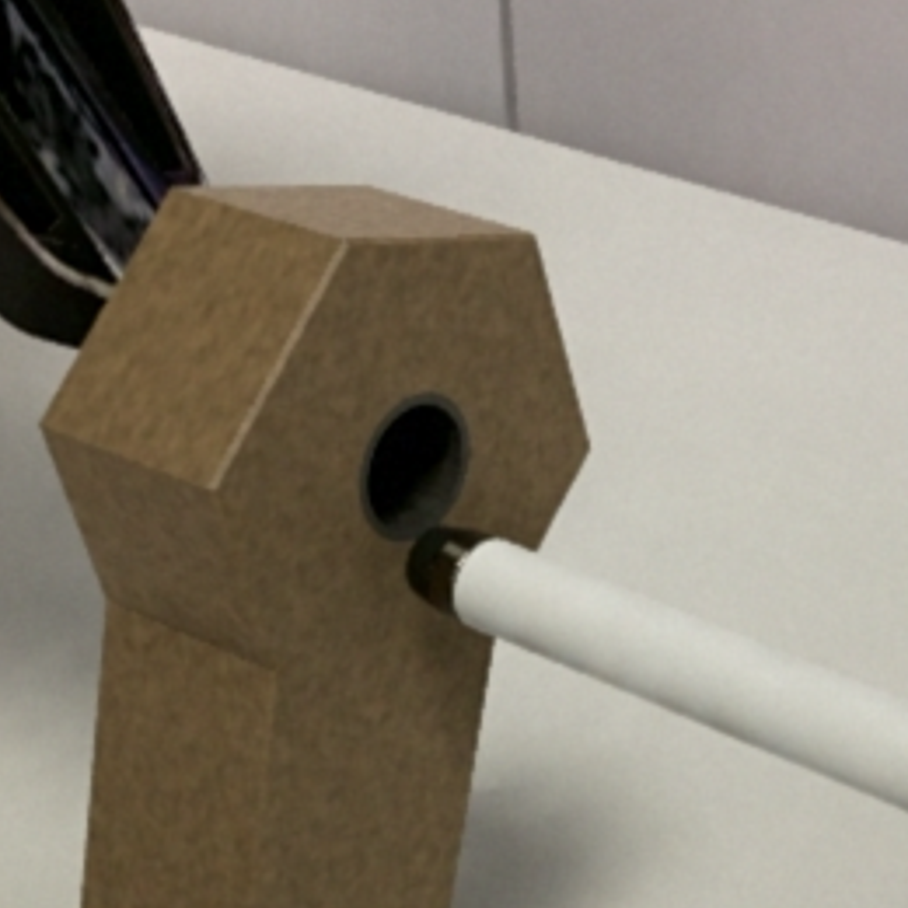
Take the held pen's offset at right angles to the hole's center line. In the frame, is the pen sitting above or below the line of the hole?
Below

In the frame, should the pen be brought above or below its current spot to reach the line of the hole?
Above

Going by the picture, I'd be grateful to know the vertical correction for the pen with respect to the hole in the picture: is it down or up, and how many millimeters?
Up, 7.7 mm
